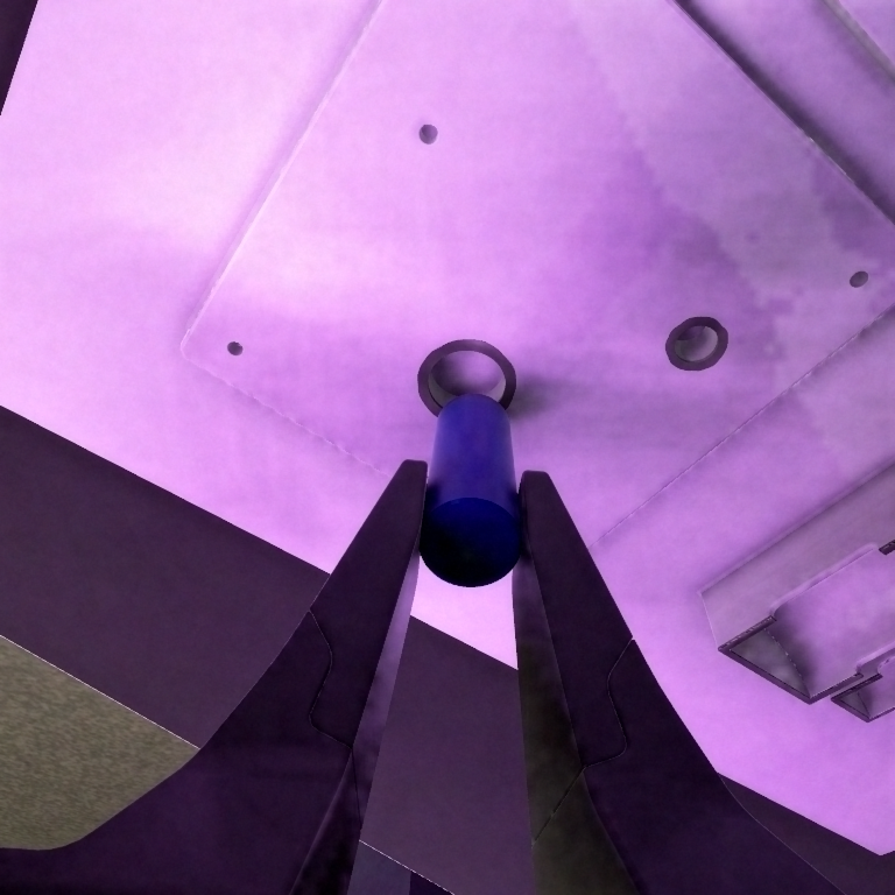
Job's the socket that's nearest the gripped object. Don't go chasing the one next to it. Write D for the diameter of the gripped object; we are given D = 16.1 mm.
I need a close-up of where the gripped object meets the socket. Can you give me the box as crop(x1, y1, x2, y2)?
crop(260, 270, 690, 700)
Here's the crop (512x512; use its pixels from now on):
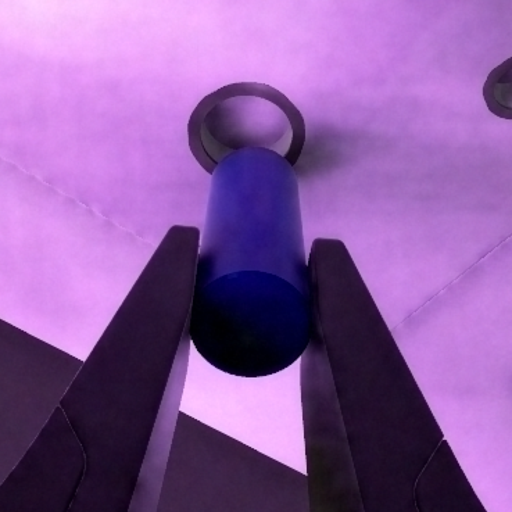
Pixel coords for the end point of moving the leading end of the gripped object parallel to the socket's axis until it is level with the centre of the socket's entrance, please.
[254, 164]
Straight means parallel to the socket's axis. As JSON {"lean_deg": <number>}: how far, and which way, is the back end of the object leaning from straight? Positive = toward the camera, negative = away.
{"lean_deg": 14}
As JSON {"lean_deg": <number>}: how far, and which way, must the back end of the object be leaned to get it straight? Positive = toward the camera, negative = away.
{"lean_deg": -14}
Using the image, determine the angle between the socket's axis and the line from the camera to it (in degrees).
32
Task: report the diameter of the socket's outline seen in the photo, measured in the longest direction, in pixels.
92
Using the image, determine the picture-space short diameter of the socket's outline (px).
78
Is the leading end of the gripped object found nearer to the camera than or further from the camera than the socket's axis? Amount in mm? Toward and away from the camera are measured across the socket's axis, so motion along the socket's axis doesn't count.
6 mm further
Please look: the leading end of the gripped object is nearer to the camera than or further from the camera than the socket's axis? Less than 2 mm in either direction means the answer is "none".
Further
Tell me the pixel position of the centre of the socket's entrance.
[246, 136]
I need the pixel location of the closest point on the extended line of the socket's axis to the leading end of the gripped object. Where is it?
[245, 158]
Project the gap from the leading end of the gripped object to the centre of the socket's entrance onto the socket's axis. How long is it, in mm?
8 mm
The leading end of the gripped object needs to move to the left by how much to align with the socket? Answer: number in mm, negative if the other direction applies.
2
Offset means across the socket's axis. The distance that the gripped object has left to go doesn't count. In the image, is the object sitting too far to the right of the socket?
Yes
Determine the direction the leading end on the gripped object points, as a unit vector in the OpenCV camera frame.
[0.04, -0.39, 0.92]
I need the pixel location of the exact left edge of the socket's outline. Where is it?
[199, 134]
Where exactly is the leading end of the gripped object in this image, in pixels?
[254, 187]
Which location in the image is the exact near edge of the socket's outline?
[247, 95]
